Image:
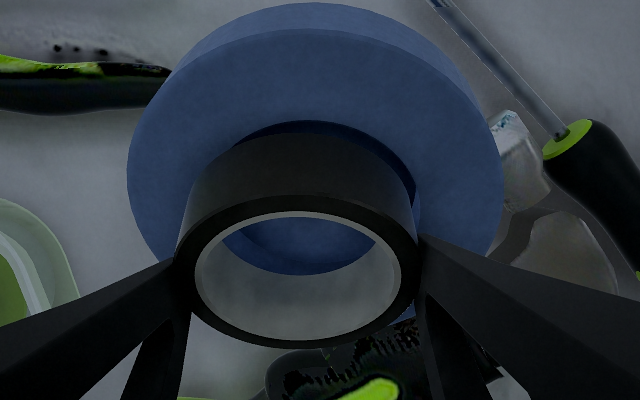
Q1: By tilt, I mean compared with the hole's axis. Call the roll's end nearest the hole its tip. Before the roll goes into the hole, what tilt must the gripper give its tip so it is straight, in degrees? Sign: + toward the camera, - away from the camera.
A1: -6°

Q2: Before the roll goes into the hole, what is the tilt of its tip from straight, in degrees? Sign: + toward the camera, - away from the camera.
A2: +6°

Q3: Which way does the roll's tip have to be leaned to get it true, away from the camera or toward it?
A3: Away

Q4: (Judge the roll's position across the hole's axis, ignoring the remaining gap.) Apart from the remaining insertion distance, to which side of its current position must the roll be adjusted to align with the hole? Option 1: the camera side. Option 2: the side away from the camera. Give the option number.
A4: 2

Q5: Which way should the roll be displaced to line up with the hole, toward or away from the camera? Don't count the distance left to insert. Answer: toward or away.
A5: away

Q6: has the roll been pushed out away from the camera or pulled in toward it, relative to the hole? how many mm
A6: pulled in toward the camera, 2 mm

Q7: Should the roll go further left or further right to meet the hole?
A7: right

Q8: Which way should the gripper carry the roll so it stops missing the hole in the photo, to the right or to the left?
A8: It should carry it to the right.

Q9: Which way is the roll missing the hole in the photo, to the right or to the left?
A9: It's missing it to the left.

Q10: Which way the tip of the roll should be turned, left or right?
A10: It should be turned to the right.
